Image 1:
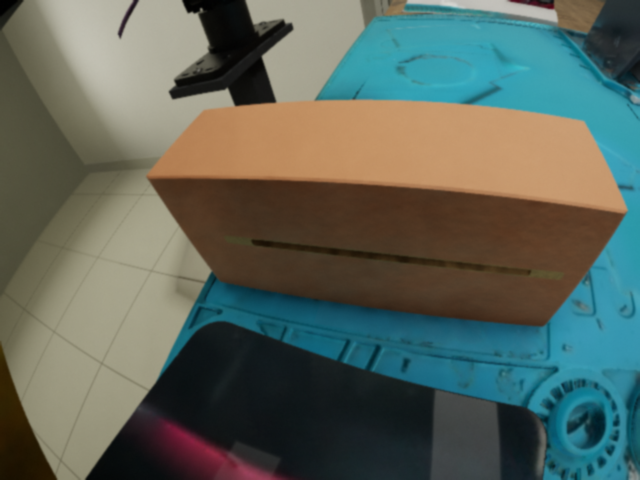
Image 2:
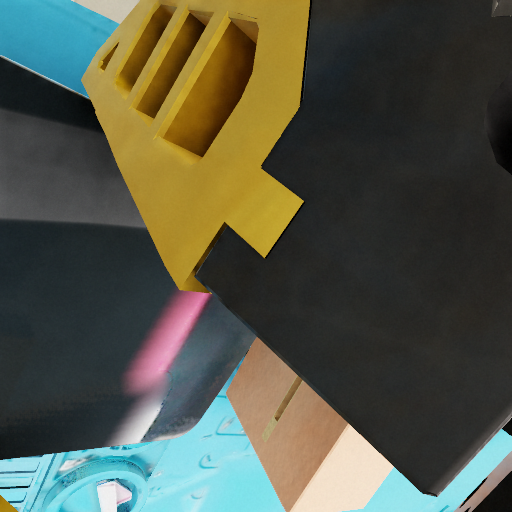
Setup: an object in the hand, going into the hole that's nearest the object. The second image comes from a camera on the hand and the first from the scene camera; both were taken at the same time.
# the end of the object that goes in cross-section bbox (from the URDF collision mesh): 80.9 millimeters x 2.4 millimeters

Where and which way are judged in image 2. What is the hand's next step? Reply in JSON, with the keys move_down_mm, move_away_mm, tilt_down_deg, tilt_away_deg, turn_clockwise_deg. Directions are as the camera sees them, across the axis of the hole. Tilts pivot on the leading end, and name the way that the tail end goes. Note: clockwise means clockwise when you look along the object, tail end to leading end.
{"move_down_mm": -5.1, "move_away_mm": 4.8, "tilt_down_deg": -1, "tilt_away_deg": 14, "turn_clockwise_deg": -1}
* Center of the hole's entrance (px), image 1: [384, 257]
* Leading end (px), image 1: [364, 369]
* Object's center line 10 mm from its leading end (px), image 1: [346, 411]
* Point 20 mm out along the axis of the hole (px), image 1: [370, 324]
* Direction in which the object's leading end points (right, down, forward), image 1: [0.40, -0.61, 0.69]
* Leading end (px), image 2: [256, 334]
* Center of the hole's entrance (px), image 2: [329, 329]
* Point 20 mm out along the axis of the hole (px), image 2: [283, 322]
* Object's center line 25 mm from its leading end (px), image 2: [192, 328]
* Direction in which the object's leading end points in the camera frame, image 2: [0.64, 0.19, 0.74]
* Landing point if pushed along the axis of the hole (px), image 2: [337, 346]
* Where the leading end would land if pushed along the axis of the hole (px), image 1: [391, 242]

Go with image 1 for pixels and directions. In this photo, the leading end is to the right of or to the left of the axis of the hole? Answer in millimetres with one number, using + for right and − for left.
+0.9

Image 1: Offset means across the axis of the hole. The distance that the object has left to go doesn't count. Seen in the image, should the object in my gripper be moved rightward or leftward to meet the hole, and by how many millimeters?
Leftward, 0.9 mm
